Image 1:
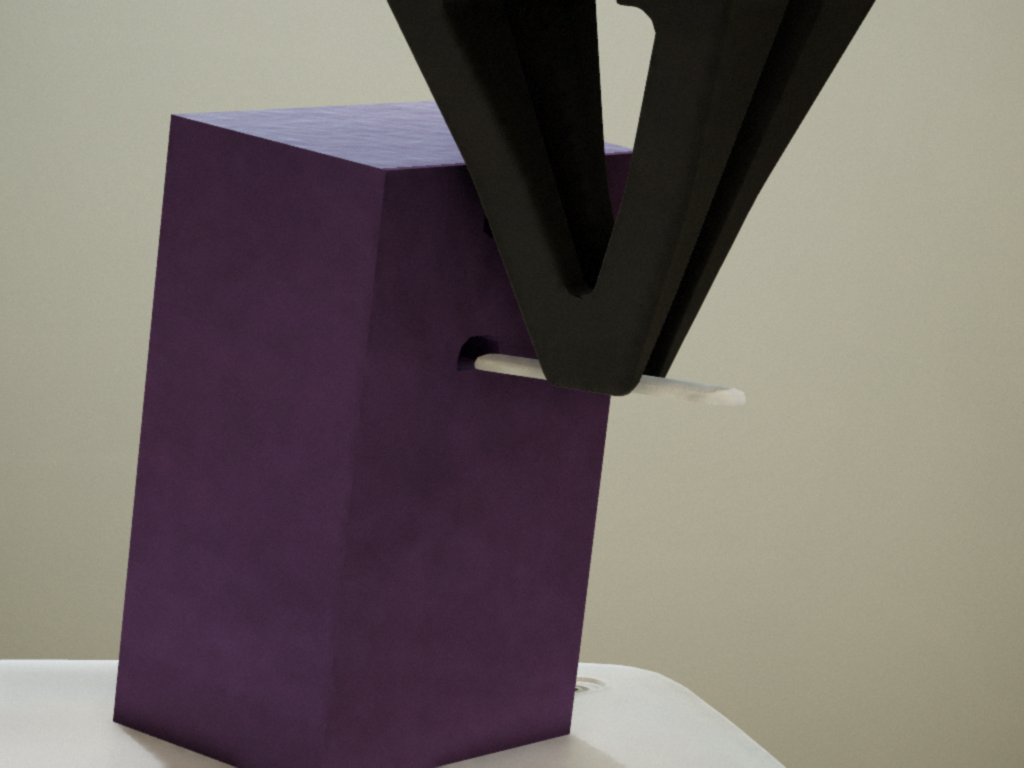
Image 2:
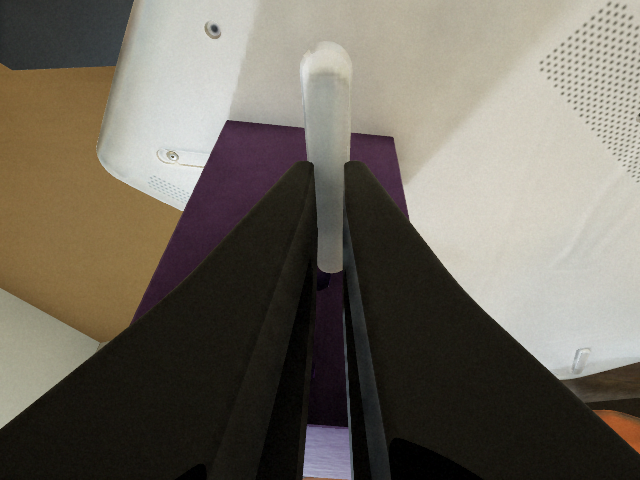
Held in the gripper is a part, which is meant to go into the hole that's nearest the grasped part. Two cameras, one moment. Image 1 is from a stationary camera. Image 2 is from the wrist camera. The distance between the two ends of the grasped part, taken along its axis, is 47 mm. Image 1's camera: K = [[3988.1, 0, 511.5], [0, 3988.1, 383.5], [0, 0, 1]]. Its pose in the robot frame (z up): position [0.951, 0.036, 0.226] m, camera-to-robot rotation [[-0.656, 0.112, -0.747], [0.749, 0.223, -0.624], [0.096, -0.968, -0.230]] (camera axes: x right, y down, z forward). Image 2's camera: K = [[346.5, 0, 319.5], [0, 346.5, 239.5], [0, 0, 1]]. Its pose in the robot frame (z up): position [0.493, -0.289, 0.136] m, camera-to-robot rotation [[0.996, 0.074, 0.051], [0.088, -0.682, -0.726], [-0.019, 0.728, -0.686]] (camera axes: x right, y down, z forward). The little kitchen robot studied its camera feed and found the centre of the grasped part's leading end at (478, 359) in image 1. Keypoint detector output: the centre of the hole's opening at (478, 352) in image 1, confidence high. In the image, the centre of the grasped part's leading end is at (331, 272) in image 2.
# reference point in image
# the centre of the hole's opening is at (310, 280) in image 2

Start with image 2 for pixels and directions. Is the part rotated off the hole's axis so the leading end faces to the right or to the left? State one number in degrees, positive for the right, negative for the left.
7
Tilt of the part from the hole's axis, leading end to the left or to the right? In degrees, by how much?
7 degrees right
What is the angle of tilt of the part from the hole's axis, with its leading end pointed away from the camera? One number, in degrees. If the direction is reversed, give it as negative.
6
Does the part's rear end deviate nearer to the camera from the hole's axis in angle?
yes
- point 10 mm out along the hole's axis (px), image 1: (527, 366)
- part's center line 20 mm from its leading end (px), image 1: (588, 375)
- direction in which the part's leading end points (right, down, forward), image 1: [-0.83, -0.12, 0.54]
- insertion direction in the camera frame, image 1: [-0.75, -0.22, 0.62]
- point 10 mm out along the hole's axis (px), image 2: (313, 251)
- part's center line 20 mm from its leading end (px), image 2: (329, 208)
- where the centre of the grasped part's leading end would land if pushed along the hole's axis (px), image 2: (329, 282)
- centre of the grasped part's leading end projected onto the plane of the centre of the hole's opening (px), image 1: (459, 354)
